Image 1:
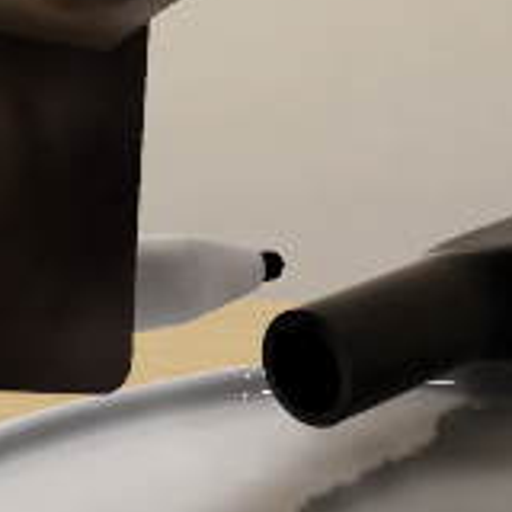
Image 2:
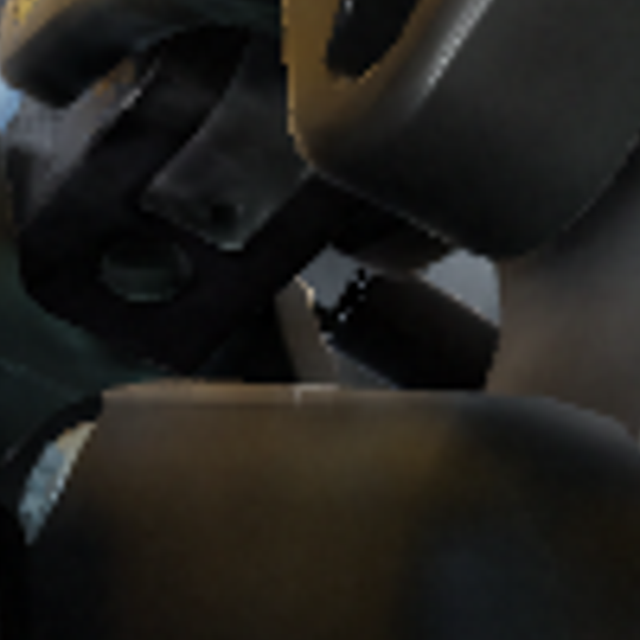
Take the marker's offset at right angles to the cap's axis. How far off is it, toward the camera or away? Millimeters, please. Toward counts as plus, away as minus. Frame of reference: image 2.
+8.2 mm
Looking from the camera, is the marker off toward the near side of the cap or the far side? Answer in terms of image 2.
Near side
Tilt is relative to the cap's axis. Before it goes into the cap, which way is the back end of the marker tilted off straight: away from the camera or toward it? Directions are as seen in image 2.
The back end is tilted 8° toward the camera.
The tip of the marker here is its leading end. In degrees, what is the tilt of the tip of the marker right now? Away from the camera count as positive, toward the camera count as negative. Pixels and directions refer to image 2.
+8°
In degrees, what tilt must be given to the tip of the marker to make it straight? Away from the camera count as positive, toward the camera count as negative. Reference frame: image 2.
-8°
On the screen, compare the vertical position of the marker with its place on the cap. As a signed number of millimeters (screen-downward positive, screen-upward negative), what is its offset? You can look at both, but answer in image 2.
+3.0 mm
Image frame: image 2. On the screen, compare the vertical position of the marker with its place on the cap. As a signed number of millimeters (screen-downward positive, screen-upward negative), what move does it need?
-3.0 mm
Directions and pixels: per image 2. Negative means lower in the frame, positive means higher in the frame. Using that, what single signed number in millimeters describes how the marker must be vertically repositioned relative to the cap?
+3.0 mm
